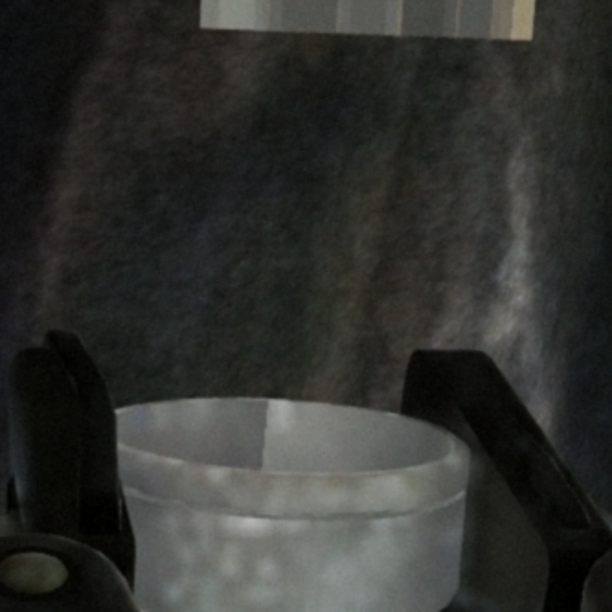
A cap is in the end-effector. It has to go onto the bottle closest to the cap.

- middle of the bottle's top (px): [367, 34]
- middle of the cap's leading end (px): [277, 433]
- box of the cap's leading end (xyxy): [88, 397, 470, 476]
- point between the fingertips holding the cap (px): [238, 455]
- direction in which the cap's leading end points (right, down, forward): [0.03, -0.98, -0.21]
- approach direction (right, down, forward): [0.03, -0.98, -0.20]
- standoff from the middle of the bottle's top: 30 mm
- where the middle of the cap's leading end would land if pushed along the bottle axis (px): [301, 32]
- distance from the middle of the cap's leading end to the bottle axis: 6 mm
